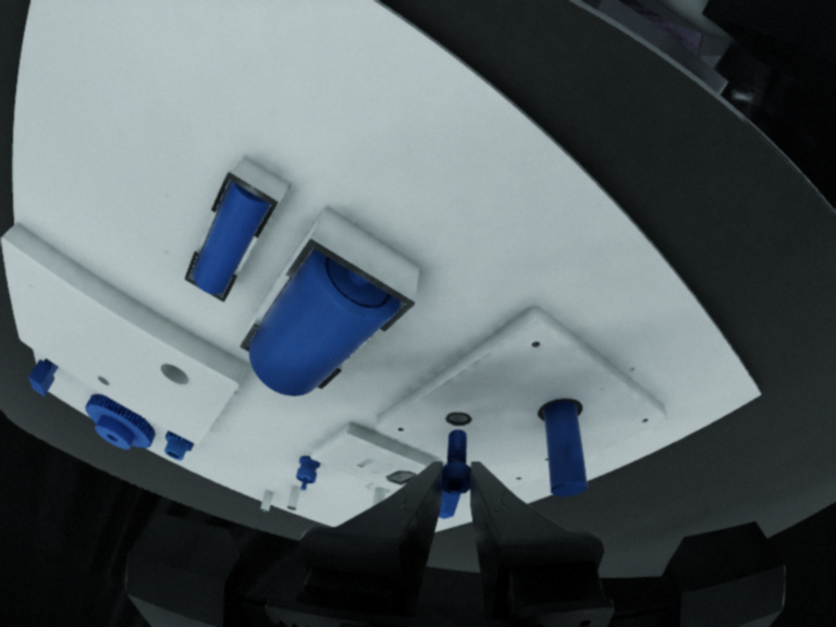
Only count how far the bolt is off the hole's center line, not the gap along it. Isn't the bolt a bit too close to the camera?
Yes
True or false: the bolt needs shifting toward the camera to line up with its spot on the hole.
False
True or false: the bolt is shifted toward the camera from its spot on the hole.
True
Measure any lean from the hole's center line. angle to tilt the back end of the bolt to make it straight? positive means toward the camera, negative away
-12°
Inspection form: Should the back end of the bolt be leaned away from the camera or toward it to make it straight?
The back end should be leaned 12° away from the camera.
